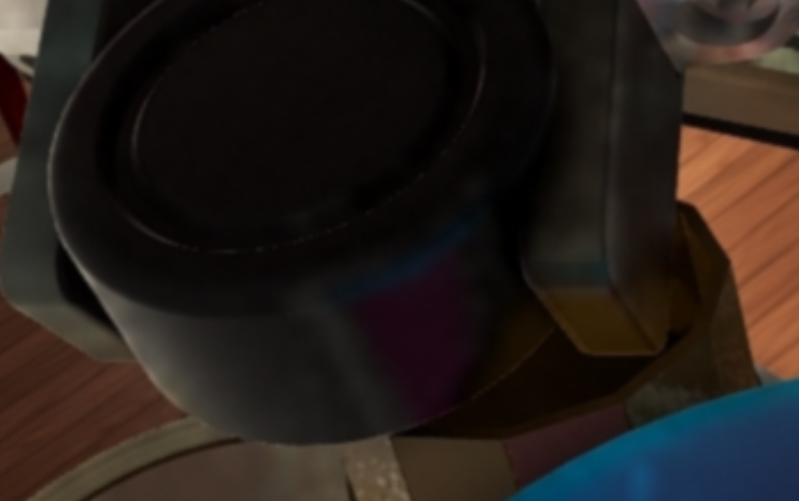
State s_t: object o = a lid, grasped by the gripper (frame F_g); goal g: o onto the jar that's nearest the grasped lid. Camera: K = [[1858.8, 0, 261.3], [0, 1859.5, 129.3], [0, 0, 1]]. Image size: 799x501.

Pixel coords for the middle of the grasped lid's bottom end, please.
x=357, y=242
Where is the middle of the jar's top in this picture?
x=511, y=295
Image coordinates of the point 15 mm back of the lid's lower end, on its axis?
x=303, y=128
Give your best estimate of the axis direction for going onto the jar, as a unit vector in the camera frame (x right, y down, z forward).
[0.30, 0.83, 0.47]
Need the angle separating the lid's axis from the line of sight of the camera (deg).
45°
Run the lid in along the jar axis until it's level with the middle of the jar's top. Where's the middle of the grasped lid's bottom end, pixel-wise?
x=377, y=301
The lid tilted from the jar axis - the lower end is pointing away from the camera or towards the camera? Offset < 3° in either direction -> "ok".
Away
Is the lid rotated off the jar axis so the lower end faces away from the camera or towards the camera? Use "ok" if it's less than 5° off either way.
Away
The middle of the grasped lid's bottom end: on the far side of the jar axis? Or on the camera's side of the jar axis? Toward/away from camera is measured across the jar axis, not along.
Far side
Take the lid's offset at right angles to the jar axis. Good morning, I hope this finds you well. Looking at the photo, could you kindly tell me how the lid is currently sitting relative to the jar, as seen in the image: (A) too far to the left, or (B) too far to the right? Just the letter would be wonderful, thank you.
A
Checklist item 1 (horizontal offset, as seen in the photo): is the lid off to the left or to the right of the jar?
Left
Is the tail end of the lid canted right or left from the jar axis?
Left
